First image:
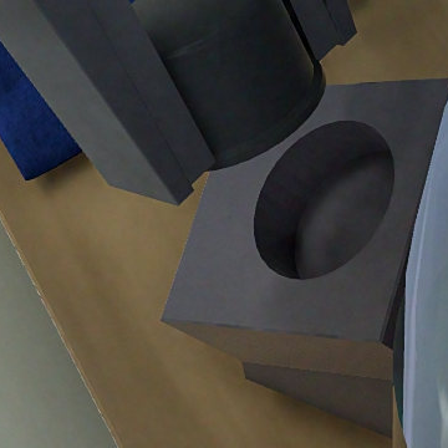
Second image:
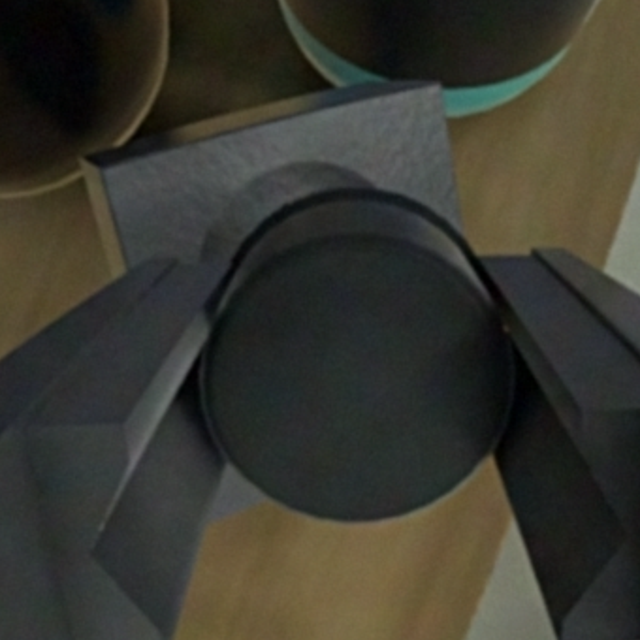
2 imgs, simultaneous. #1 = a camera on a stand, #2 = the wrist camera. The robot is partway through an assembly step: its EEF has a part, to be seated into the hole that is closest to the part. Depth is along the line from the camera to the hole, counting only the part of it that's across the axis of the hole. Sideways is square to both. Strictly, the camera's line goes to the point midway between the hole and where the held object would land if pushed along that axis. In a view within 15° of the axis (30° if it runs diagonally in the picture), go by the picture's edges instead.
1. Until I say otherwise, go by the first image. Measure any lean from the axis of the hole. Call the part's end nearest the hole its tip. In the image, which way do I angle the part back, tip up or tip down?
Tip up
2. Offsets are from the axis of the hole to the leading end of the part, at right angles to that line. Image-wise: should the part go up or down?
Down
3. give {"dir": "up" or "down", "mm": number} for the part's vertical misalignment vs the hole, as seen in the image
{"dir": "up", "mm": 5}
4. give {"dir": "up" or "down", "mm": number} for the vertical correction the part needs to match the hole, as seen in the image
{"dir": "down", "mm": 5}
